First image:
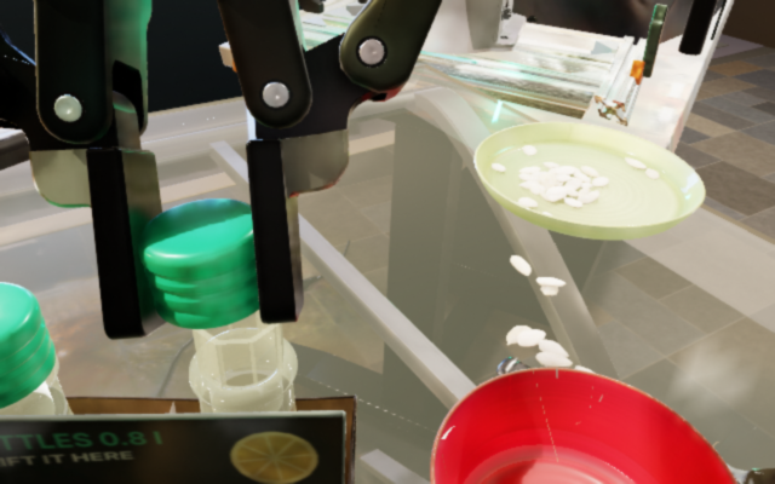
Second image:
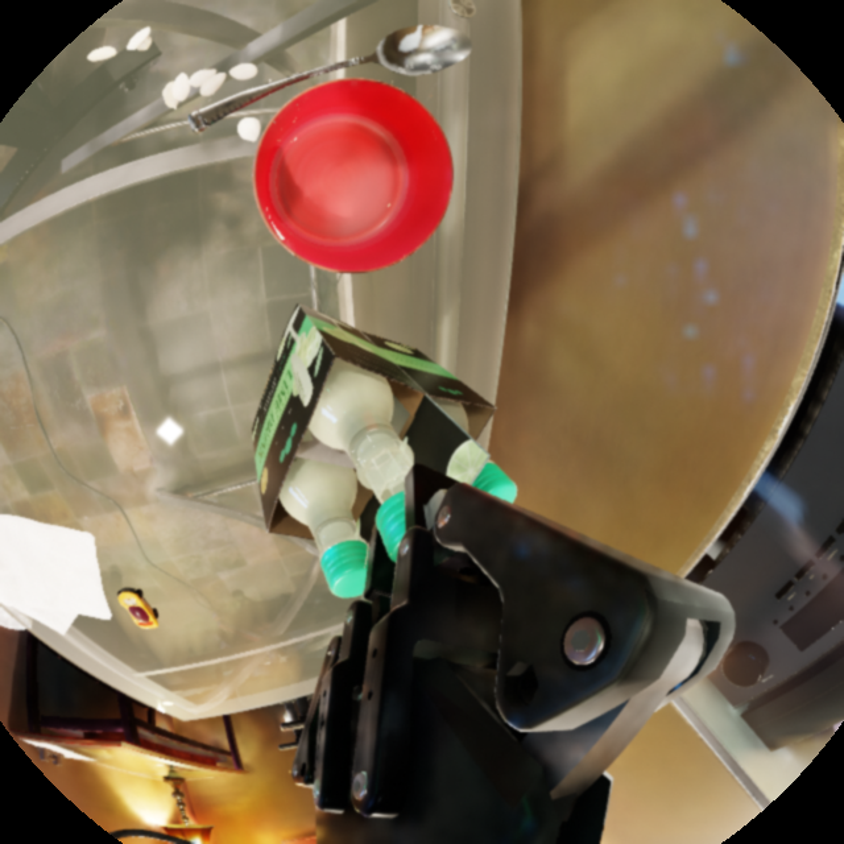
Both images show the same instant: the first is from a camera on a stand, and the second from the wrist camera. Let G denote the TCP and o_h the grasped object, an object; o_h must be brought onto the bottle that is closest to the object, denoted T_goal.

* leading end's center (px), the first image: [217, 294]
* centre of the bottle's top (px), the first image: [237, 314]
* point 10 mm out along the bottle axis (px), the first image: [233, 279]
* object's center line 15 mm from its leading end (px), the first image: [202, 234]
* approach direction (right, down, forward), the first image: [-0.04, 0.83, 0.56]
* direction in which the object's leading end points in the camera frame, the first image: [0.06, 0.85, 0.52]
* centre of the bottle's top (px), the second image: [401, 491]
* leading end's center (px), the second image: [407, 510]
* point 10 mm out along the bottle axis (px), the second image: [413, 508]
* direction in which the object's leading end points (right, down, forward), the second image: [-0.37, -0.58, 0.73]
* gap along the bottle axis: 7 mm
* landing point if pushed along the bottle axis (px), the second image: [399, 498]
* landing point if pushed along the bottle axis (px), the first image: [220, 317]
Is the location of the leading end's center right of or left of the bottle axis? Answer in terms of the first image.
left
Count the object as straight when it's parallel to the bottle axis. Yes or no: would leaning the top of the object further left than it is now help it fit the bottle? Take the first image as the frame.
no
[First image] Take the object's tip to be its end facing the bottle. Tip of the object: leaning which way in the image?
Right
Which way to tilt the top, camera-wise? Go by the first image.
Toward the camera.
